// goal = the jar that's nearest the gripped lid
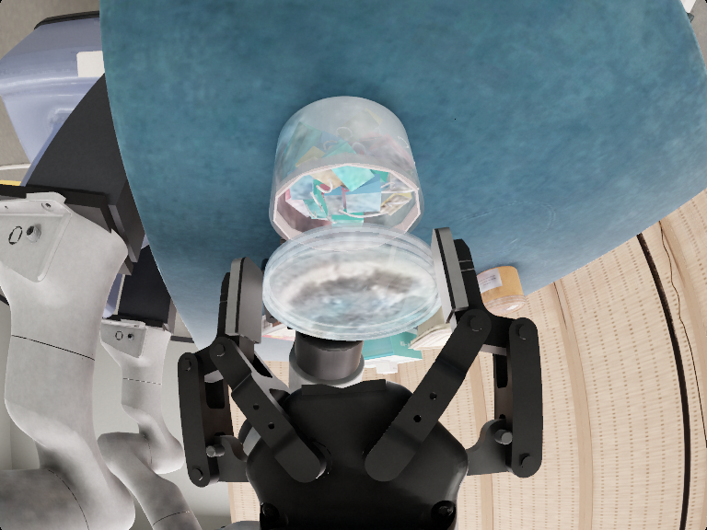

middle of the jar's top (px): [347, 216]
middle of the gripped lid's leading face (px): [353, 286]
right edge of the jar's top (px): [419, 212]
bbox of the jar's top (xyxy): [273, 165, 420, 251]
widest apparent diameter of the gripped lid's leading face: 178 px
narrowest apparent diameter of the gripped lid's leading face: 102 px
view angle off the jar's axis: 55°
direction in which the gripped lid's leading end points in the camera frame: [-0.02, -0.80, 0.60]
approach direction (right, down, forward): [-0.06, -0.90, 0.43]
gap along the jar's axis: 45.2 mm
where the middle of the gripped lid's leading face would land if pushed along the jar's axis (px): [349, 220]
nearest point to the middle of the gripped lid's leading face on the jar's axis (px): [351, 283]
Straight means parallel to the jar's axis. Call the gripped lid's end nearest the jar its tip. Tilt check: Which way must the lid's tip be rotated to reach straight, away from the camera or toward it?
The tip must be rotated 12° toward the camera.
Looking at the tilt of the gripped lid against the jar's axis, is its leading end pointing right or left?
right
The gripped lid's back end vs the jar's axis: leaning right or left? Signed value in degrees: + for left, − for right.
2
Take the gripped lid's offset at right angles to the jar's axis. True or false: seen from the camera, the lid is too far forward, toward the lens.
False
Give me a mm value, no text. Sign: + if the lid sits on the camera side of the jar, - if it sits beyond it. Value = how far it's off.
-4.2
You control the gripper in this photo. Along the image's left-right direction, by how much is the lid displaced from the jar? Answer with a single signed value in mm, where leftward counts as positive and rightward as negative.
-1.2 mm
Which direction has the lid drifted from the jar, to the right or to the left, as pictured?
It has drifted to the right.
